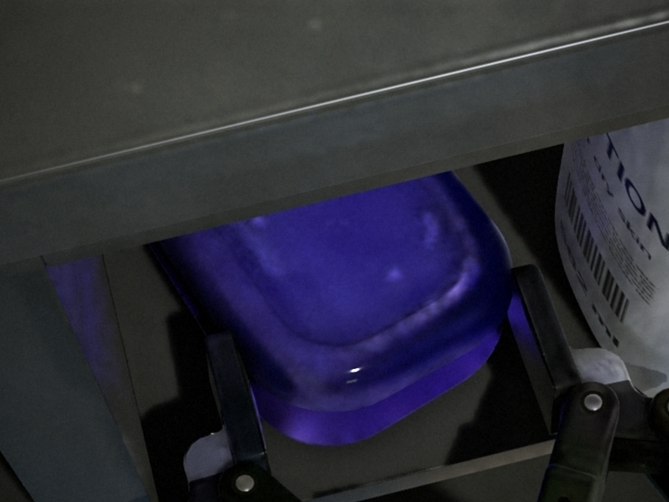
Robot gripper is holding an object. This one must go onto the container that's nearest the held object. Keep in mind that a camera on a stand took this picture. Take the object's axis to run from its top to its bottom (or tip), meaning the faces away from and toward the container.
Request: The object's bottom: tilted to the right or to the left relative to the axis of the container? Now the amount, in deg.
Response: 2 degrees left
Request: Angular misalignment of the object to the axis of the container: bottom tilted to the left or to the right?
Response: left
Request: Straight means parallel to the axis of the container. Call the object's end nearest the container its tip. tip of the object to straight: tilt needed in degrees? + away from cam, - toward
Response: +14°
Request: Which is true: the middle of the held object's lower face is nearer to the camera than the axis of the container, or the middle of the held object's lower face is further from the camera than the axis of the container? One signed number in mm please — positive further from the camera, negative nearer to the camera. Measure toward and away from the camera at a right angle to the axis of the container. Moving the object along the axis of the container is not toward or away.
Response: -0.3
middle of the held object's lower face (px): (308, 211)
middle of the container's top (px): (306, 228)
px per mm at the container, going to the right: 3.9
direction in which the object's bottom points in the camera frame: [0.01, 0.51, 0.86]
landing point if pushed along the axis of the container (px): (309, 229)
